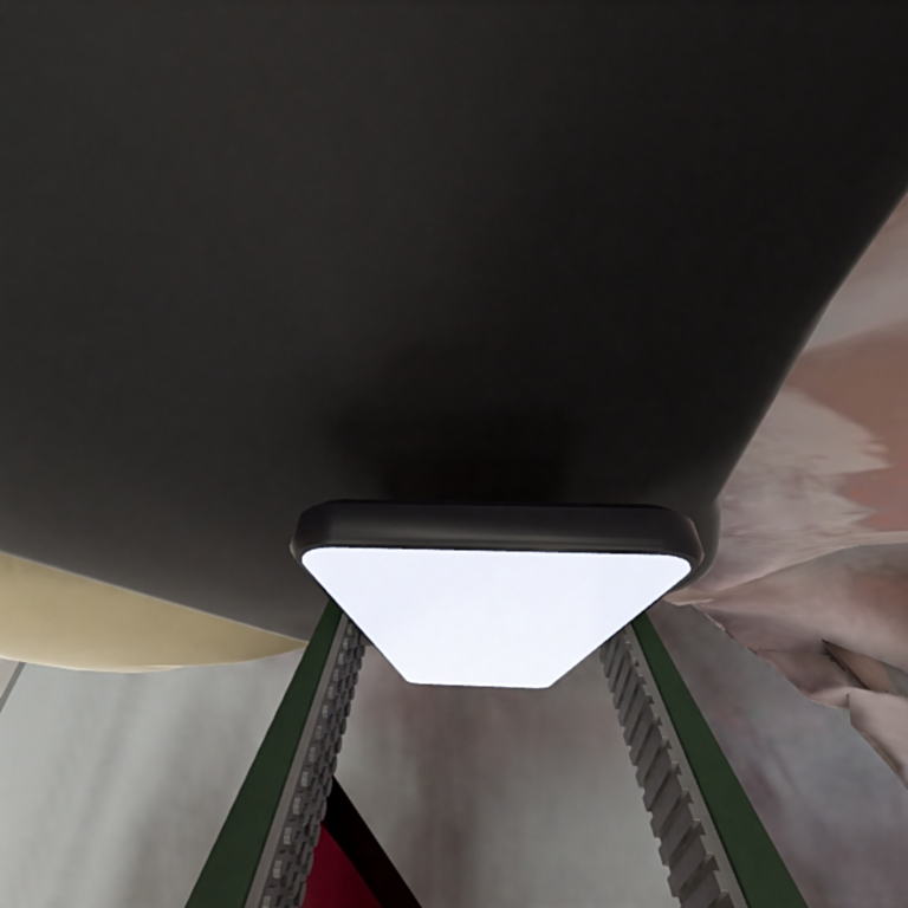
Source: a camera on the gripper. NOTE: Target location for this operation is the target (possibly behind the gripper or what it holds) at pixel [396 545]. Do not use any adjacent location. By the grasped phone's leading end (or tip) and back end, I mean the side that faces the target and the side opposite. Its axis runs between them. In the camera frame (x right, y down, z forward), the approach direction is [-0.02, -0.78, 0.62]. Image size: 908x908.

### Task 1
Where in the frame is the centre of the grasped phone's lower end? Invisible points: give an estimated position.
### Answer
(481, 623)
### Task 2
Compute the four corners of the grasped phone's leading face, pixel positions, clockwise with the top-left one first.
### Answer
(288, 493), (707, 500), (547, 667), (407, 662)
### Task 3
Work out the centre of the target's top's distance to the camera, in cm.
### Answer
17.2 cm
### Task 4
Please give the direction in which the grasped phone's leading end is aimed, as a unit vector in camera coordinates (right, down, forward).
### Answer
[0.04, -0.80, 0.60]
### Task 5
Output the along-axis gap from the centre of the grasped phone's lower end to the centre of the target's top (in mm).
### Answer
36.4 mm
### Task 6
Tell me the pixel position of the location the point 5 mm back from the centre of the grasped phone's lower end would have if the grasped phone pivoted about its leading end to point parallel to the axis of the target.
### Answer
(482, 639)
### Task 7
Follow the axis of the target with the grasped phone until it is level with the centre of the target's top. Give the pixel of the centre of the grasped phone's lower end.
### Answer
(474, 524)
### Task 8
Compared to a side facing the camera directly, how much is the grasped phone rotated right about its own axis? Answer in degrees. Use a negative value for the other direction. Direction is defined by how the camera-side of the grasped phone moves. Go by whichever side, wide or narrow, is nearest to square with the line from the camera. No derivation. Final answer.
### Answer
+1
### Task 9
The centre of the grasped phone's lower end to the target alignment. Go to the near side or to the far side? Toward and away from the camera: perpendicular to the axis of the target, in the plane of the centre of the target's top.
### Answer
far side
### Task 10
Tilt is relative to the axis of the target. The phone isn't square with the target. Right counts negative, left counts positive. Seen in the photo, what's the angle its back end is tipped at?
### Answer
3°
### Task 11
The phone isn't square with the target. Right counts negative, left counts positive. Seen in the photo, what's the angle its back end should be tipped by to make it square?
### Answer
-3°
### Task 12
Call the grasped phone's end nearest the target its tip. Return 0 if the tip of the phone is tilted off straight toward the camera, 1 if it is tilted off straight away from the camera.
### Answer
0
